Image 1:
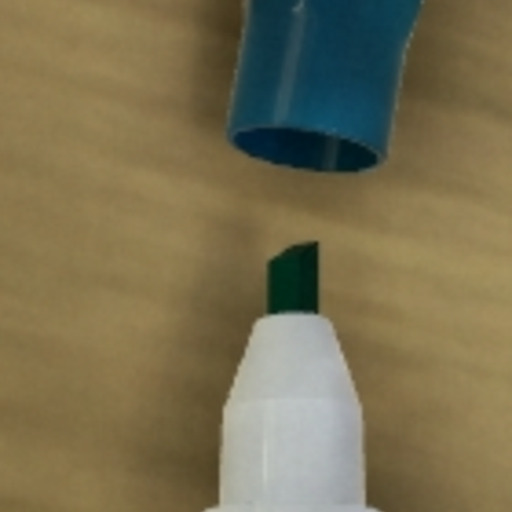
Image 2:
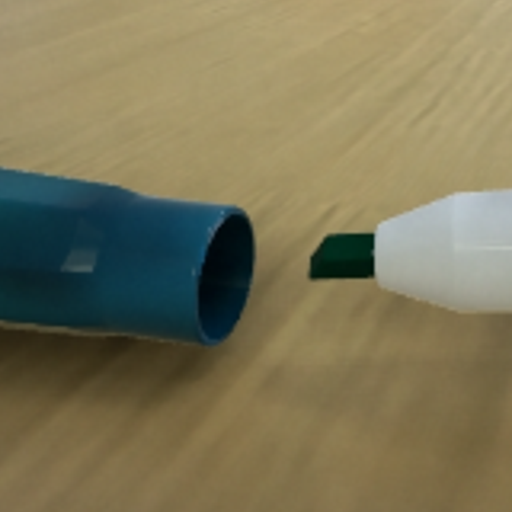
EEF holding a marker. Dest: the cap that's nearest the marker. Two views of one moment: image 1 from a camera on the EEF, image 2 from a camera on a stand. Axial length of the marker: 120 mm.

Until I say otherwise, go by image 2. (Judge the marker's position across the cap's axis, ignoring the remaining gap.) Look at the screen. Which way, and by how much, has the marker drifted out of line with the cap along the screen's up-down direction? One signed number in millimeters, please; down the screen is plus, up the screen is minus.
-2 mm
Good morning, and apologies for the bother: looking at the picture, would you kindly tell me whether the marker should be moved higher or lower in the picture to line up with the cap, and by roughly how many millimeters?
Lower, by 2 mm
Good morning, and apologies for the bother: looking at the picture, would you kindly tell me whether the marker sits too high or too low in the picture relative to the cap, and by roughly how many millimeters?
Too high, by 2 mm
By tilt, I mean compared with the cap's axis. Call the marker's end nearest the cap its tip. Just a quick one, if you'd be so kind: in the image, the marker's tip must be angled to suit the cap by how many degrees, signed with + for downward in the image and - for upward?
-9°
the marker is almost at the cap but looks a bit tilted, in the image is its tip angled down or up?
its tip is angled down.
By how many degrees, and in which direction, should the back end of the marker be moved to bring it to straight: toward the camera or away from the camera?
4°, toward the camera
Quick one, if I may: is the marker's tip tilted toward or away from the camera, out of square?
Toward
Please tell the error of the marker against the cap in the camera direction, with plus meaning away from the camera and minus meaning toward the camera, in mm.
-1 mm
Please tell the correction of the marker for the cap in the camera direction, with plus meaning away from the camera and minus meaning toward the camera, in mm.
+1 mm
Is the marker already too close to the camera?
Yes
